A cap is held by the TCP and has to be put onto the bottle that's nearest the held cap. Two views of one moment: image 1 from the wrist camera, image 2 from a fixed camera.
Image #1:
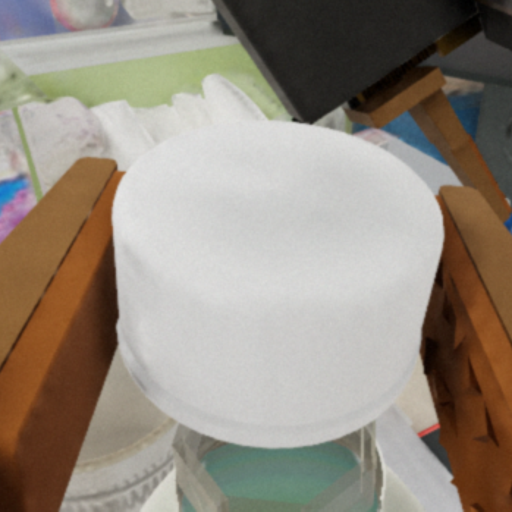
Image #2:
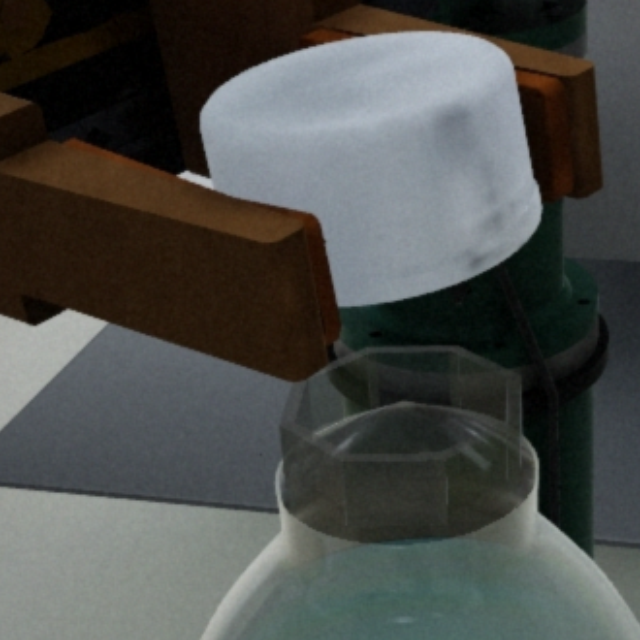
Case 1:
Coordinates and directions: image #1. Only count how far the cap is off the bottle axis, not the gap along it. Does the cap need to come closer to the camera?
No.

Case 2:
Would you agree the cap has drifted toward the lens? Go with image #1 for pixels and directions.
Yes

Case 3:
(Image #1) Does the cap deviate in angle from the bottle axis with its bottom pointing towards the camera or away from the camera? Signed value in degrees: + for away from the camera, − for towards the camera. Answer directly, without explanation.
+5

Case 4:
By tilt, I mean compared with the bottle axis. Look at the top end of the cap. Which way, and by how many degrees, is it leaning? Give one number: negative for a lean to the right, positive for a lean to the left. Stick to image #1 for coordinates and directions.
-5°

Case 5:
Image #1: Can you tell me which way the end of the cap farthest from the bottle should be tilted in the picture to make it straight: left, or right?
Left

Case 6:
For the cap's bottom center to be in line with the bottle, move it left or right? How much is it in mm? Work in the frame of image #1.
Right, 0.5 mm
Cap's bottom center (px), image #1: [268, 317]
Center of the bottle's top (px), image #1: [276, 420]
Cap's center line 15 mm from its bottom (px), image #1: [279, 197]
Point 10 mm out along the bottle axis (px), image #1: [274, 358]
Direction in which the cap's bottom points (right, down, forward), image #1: [-0.07, 0.83, 0.55]
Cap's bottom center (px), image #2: [386, 235]
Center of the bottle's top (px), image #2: [403, 399]
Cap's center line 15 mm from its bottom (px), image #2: [356, 88]
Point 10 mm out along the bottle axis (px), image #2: [398, 309]
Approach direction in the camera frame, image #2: [0.02, 0.91, 0.41]
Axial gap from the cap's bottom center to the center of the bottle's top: 17.2 mm
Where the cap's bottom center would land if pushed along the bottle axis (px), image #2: [395, 393]
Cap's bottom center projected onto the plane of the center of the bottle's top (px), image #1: [272, 430]

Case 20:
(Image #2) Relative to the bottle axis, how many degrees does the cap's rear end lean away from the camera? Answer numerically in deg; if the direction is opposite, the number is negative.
-1
